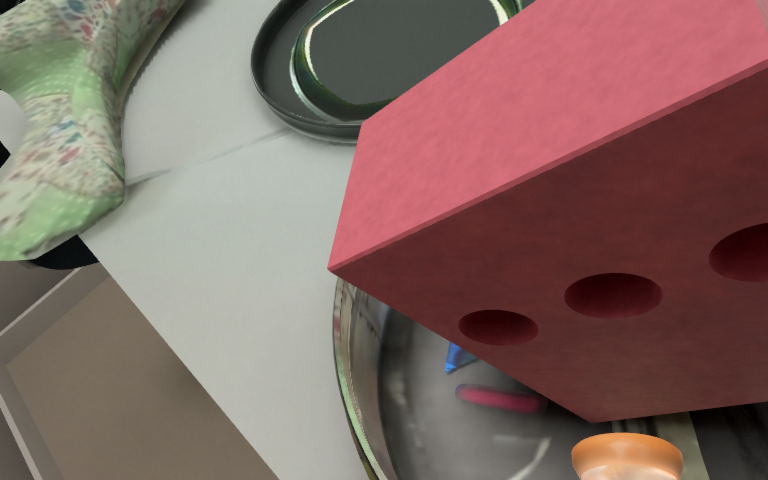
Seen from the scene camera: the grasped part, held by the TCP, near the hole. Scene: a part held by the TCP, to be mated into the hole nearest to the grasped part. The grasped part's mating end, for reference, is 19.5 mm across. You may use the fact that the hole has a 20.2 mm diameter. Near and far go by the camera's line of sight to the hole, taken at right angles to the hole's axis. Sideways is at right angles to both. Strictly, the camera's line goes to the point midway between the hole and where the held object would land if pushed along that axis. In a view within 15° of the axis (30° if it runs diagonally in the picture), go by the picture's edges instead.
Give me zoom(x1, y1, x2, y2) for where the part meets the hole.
zoom(478, 190, 768, 480)
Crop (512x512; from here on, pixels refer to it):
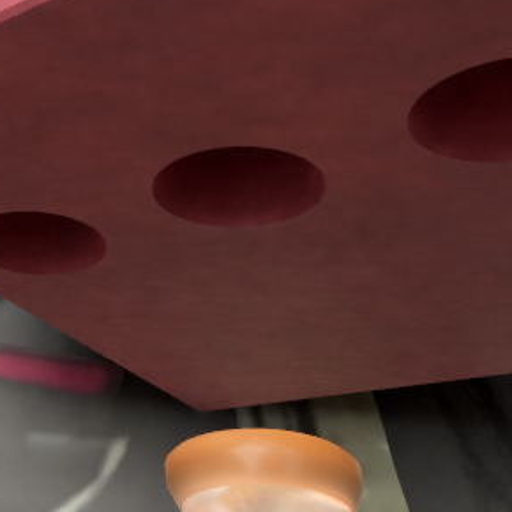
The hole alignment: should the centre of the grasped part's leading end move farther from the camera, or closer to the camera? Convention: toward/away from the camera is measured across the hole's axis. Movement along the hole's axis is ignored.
closer
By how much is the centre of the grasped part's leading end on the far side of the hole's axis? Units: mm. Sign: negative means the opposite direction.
1.9
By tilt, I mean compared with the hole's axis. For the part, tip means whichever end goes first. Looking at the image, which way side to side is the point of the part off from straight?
Left
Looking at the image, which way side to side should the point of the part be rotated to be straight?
Right
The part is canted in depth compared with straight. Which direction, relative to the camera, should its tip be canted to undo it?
Toward the camera
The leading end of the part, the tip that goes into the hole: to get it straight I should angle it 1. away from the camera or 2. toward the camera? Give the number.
2
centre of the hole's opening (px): [236, 189]
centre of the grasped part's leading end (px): [259, 463]
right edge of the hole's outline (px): [326, 185]
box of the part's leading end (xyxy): [165, 425, 358, 496]
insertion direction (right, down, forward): [0.15, -0.82, 0.55]
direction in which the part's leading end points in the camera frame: [0.15, -0.76, 0.64]
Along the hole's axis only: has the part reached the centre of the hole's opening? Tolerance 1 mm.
no
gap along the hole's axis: 32.9 mm
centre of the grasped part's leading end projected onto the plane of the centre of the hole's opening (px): [237, 196]
